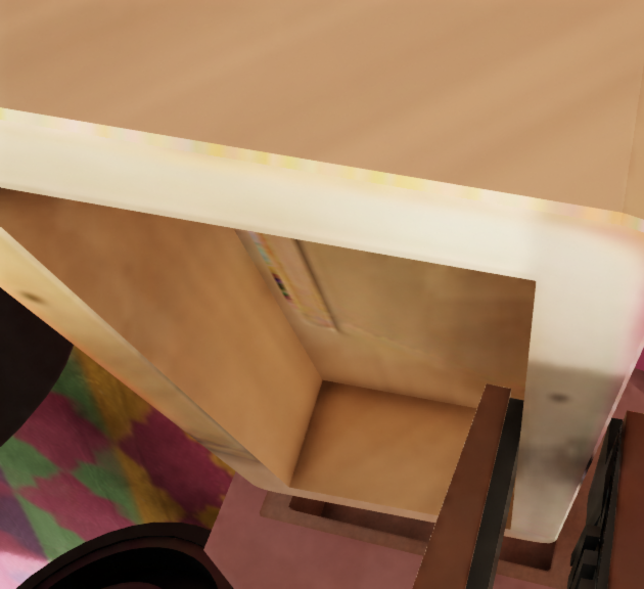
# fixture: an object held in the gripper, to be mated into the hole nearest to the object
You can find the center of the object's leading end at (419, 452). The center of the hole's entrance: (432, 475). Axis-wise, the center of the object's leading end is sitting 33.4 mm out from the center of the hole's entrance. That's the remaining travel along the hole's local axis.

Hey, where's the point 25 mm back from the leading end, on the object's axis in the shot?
(411, 426)
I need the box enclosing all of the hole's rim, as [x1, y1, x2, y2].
[287, 392, 577, 571]
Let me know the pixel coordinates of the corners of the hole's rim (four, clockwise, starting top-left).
(330, 392), (577, 442), (549, 571), (287, 509)
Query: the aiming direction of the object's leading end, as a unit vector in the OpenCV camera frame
[-0.03, 0.44, 0.90]
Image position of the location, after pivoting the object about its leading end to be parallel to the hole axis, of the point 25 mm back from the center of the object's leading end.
(396, 423)
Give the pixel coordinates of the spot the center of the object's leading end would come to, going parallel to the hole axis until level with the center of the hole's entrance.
(444, 482)
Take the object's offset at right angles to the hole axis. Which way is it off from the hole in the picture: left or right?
Right
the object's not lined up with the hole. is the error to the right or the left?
to the right
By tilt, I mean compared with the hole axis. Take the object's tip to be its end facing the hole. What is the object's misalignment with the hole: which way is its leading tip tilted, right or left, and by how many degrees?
Left, 9 degrees
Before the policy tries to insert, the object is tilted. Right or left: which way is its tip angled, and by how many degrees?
Left, 9 degrees
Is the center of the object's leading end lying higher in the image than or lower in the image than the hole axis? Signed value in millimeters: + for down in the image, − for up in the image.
2.3
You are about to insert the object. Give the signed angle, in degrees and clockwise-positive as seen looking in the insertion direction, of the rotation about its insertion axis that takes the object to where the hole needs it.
+4°
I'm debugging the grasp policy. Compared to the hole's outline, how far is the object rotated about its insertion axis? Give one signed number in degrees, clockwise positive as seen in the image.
-4°
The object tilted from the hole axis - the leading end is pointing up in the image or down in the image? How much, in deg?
2° up
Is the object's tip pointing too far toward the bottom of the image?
No
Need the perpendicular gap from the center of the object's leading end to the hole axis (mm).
4.6
